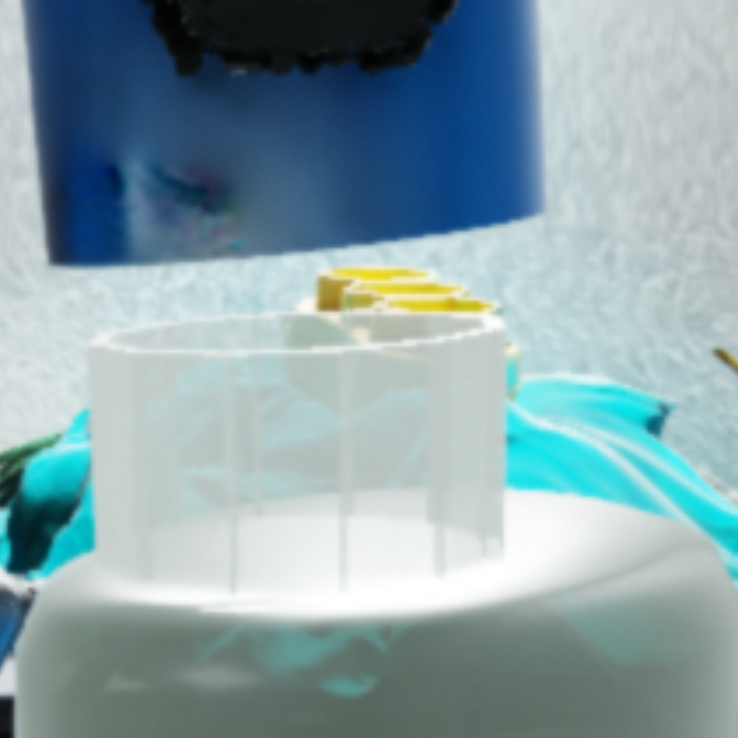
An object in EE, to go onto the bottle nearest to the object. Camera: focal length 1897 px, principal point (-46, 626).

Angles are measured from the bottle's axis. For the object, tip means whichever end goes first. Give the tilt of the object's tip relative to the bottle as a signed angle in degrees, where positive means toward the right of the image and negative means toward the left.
+3°

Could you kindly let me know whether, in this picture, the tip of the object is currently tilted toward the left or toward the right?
The tip is tilted toward the right.
